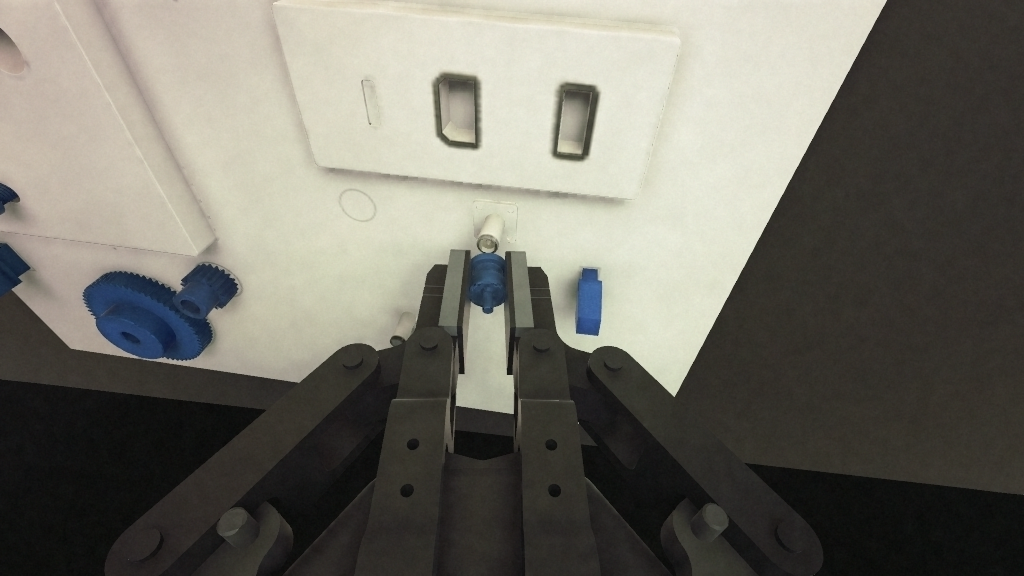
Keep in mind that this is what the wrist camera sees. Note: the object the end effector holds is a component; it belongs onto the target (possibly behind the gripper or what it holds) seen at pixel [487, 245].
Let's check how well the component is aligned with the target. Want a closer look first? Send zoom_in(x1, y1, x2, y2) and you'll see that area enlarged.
zoom_in(430, 220, 540, 330)
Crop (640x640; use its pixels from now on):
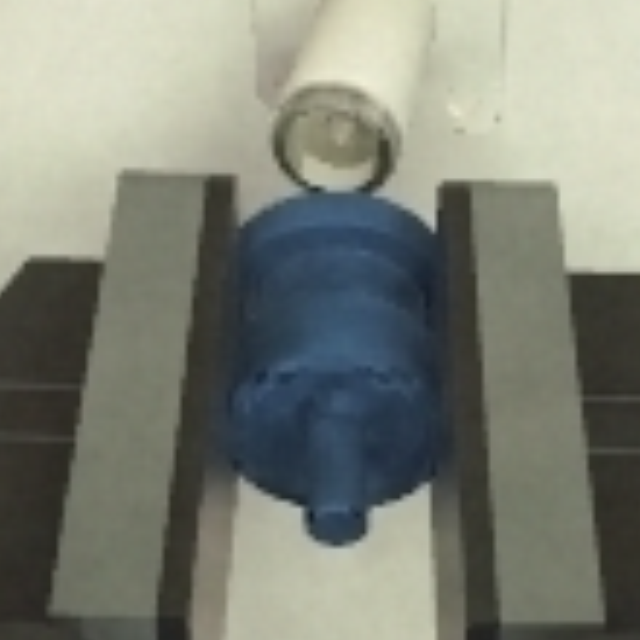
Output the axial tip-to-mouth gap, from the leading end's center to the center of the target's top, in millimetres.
7.4 mm
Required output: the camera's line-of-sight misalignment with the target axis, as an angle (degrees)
38 degrees
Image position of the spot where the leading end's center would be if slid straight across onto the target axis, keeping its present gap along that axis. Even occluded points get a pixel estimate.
[311, 221]
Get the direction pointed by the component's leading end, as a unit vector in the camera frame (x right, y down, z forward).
[-0.03, -0.72, 0.70]
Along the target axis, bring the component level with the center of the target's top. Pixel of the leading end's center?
[357, 195]
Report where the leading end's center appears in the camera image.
[337, 266]
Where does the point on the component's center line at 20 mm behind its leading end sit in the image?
[334, 505]
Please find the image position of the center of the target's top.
[332, 150]
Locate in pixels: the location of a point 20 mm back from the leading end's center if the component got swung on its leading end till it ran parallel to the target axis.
[274, 487]
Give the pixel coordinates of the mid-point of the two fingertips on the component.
[334, 371]
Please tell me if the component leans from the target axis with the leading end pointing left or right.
left
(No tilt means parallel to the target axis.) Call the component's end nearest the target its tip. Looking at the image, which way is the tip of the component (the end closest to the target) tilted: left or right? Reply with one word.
left
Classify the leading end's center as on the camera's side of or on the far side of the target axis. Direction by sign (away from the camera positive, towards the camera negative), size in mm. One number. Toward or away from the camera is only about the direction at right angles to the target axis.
3.0
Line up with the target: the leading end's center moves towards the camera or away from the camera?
towards
